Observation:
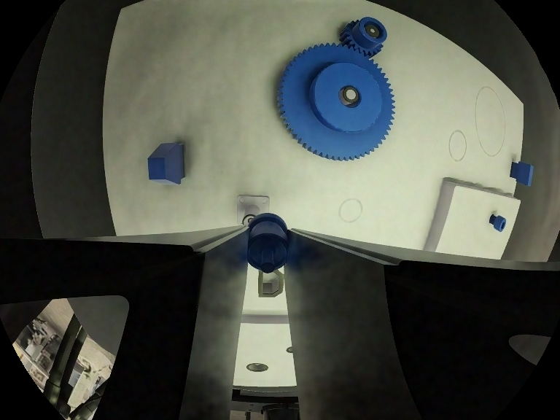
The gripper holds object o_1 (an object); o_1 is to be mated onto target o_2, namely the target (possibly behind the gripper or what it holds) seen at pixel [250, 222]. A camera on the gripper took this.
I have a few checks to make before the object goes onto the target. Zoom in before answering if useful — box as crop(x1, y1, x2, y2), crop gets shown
crop(210, 140, 360, 290)
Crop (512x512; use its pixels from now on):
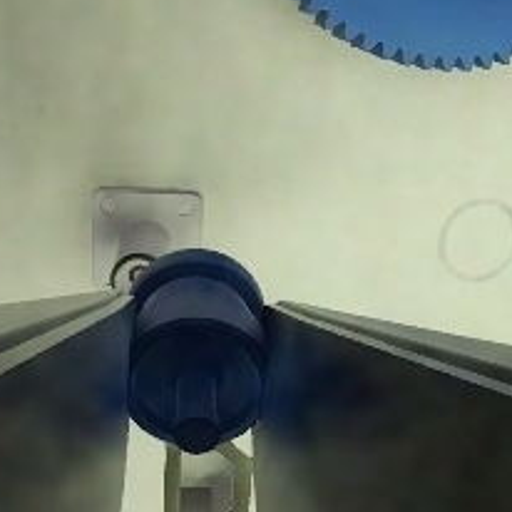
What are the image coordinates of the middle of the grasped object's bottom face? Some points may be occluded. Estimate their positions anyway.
(195, 311)
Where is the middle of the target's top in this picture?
(139, 282)
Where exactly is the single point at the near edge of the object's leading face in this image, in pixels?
(202, 246)
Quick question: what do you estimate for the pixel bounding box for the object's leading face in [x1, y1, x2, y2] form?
[125, 246, 264, 370]
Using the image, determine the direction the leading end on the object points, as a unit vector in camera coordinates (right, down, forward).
[-0.06, -0.35, 0.94]
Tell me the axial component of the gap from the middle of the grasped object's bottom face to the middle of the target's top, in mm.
24.2 mm
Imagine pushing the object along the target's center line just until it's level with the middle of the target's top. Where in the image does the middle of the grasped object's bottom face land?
(194, 233)
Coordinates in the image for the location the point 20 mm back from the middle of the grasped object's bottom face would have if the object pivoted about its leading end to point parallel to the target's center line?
(196, 419)
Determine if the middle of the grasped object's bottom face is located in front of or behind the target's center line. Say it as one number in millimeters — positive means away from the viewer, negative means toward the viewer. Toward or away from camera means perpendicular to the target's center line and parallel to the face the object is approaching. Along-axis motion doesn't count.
-8.1
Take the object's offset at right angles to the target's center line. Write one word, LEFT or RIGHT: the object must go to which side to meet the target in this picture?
LEFT
